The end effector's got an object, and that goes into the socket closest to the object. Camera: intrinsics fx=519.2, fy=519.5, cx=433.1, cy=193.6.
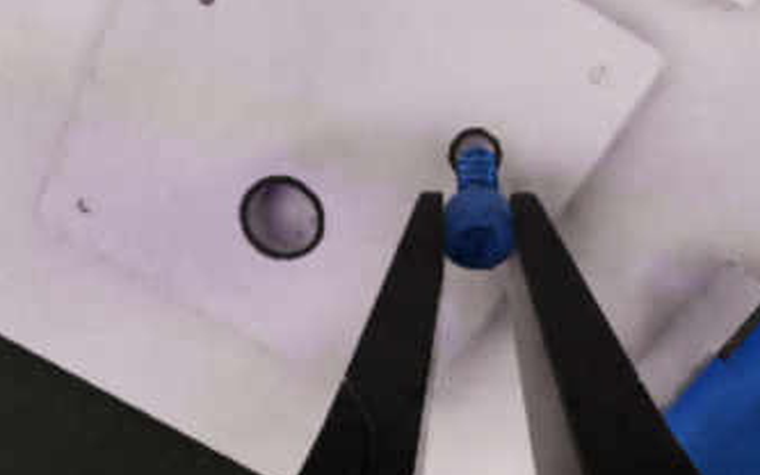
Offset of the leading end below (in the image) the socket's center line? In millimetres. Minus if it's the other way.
0.0
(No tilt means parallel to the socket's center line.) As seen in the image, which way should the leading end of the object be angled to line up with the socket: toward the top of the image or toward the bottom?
bottom
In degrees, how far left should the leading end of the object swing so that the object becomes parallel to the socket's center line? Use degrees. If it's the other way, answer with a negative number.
-1
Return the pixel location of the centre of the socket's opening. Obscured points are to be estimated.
(474, 155)
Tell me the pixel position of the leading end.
(476, 162)
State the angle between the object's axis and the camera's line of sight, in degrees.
29°
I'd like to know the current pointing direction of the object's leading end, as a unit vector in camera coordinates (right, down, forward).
[0.06, -0.53, 0.85]
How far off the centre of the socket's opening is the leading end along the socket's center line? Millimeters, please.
Unclear when looking along the axis: about 0 to 13 mm. A side view would settle it.
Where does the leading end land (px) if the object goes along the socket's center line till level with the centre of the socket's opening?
(476, 155)
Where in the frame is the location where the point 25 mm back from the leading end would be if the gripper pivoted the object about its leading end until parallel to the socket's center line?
(477, 192)
